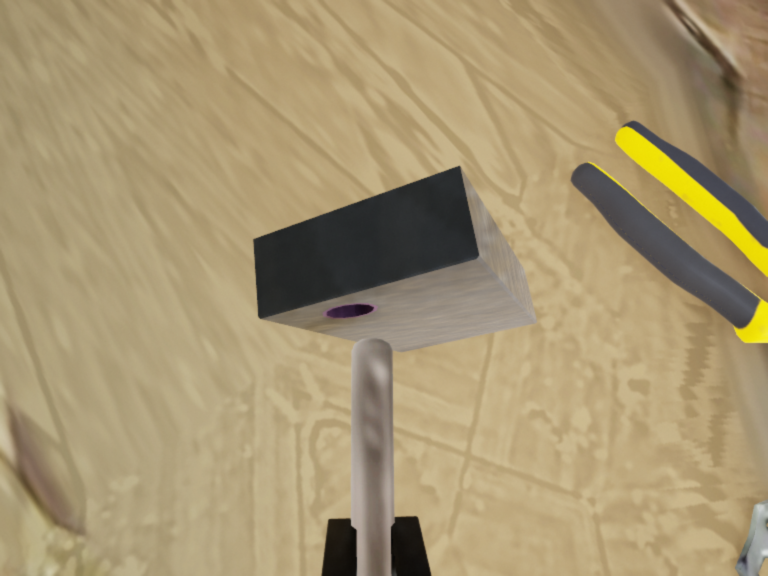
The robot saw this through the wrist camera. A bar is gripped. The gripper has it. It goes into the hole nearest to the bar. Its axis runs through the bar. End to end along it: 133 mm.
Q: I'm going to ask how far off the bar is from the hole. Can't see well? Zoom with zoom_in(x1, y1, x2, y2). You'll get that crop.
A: zoom_in(210, 230, 480, 500)
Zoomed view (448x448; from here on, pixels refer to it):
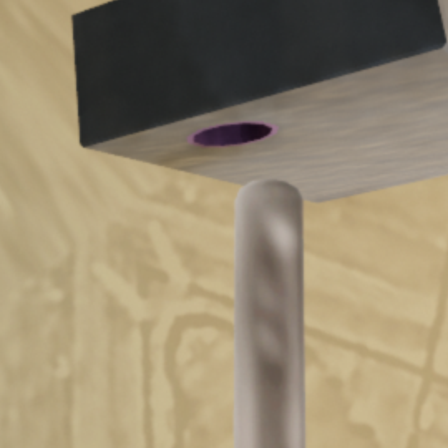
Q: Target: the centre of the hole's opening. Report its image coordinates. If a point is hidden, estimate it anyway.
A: (232, 135)
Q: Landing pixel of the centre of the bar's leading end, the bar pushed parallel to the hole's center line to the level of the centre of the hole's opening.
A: (261, 134)
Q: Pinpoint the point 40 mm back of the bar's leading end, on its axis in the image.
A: (271, 416)
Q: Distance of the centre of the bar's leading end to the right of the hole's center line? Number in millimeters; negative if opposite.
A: 5.2
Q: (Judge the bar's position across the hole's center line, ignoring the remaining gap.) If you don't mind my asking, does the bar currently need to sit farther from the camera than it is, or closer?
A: closer
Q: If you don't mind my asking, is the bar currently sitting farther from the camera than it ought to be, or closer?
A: farther
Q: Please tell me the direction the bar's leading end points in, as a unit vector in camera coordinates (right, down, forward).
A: [-0.02, -0.98, 0.19]
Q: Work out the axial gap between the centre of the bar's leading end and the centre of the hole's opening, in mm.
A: 8.3 mm
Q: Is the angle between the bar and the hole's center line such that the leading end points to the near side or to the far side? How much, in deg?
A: Near side, 7°
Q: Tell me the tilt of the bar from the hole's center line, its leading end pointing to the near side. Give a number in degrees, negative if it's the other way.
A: 7
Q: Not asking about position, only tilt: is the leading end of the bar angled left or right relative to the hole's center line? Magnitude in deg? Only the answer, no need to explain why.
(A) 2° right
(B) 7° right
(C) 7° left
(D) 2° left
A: B
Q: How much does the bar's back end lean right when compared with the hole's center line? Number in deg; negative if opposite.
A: -7
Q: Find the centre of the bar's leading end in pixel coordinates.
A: (268, 178)
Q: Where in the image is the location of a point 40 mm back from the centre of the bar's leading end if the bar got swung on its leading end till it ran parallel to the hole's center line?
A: (300, 418)
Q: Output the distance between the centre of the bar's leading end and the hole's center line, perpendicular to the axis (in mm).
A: 5.6 mm
